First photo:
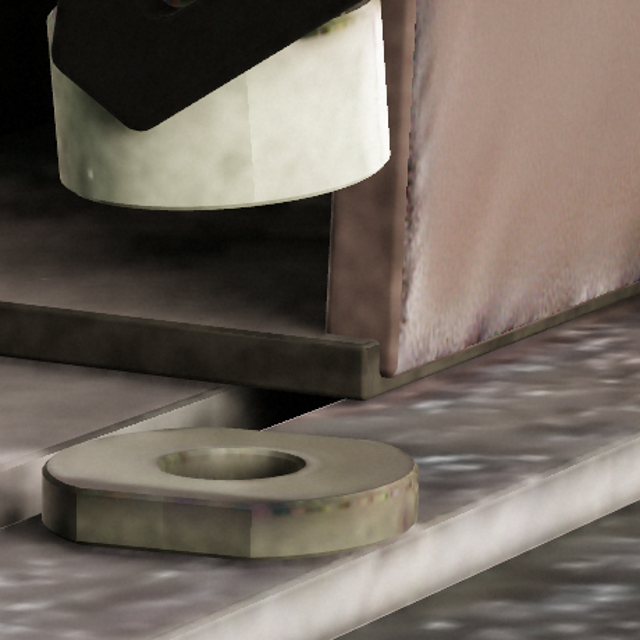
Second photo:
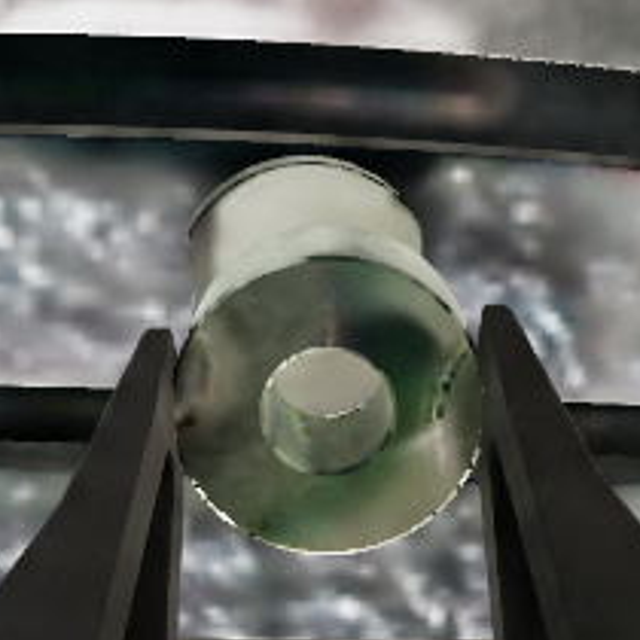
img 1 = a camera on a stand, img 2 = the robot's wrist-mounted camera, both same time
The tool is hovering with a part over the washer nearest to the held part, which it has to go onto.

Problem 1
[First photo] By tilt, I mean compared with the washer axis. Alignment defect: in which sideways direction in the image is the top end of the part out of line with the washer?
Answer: Left
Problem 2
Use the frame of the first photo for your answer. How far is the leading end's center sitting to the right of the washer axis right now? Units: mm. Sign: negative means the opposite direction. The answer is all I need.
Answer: 0
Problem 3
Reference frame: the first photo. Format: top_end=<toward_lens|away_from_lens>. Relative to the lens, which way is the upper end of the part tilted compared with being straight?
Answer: top_end=toward_lens
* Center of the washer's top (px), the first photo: [230, 463]
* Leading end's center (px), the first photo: [225, 168]
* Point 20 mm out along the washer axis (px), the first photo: [230, 303]
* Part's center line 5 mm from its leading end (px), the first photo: [222, 128]
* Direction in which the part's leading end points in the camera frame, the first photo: [0.06, 0.96, 0.28]
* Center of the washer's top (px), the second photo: [307, 295]
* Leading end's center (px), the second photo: [328, 363]
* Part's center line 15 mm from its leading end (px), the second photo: [328, 398]
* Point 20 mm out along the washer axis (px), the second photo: [318, 330]
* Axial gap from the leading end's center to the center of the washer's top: 37 mm
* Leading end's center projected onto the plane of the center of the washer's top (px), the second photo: [306, 293]
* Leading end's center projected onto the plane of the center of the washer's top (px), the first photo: [226, 464]
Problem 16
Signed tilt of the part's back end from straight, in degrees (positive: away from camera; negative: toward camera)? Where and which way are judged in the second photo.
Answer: -3.3°
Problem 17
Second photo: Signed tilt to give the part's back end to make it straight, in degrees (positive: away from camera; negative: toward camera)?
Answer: +3.3°
